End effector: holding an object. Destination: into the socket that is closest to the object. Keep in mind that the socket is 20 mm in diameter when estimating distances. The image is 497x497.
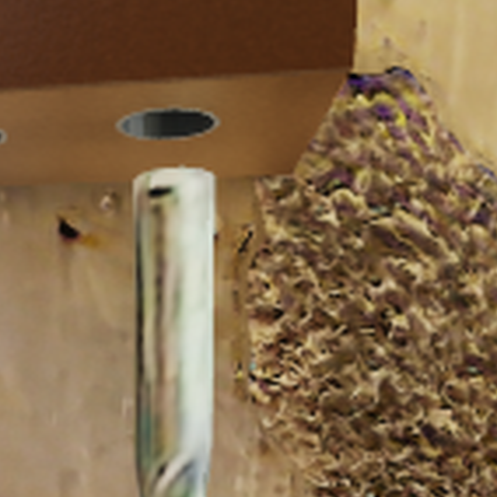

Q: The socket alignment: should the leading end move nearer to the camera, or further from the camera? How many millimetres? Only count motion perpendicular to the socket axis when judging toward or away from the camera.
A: Can't tell exactly from this view: probably between 3.0 mm nearer and 8.0 mm further. I'd look again from closer, or from another side.

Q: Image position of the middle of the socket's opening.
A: (167, 125)

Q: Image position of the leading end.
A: (174, 180)

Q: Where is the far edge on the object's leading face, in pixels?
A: (173, 192)

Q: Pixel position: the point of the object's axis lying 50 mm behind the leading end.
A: (172, 406)

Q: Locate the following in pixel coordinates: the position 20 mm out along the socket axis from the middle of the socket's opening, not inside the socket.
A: (165, 221)

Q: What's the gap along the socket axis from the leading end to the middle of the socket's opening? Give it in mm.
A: 11.3 mm

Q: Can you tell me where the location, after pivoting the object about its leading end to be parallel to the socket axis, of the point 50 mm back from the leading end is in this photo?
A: (169, 406)

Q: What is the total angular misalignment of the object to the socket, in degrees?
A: 4°
